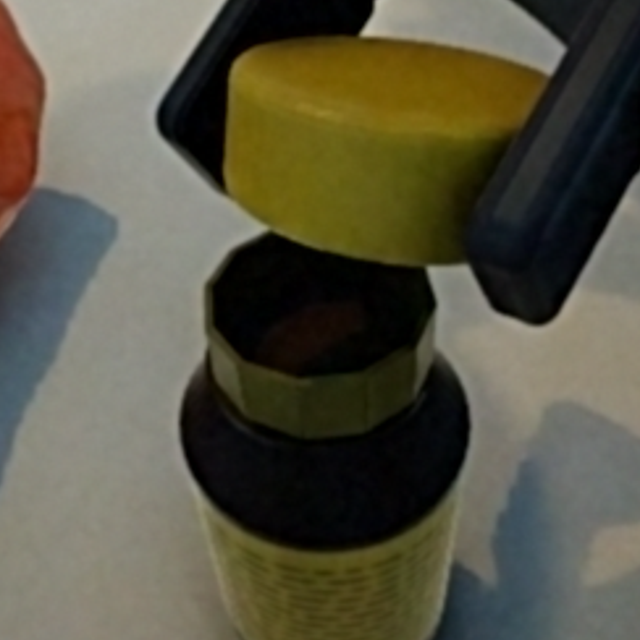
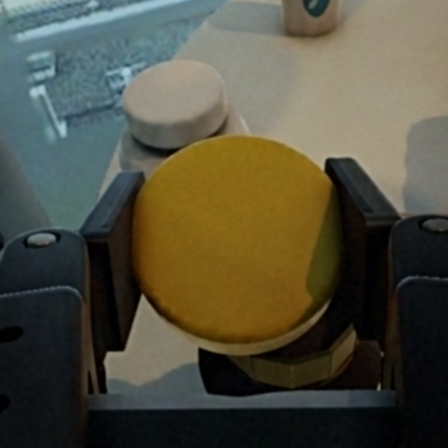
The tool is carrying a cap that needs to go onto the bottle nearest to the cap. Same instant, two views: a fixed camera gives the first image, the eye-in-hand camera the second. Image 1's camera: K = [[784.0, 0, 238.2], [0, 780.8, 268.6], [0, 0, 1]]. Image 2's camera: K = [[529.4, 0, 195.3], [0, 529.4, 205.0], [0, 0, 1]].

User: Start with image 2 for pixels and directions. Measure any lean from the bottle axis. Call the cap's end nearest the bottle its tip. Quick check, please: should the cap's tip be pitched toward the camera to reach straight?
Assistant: Yes
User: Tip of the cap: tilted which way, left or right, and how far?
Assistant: 3° to the left
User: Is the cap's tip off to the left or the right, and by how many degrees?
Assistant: The left, 3°
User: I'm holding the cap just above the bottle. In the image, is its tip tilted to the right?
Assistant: No
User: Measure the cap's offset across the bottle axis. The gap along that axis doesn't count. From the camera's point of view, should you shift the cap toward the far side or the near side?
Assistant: The far side
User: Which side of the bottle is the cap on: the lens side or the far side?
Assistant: the lens side
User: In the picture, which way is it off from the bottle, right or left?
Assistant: left
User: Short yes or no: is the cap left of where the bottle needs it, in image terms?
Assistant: Yes
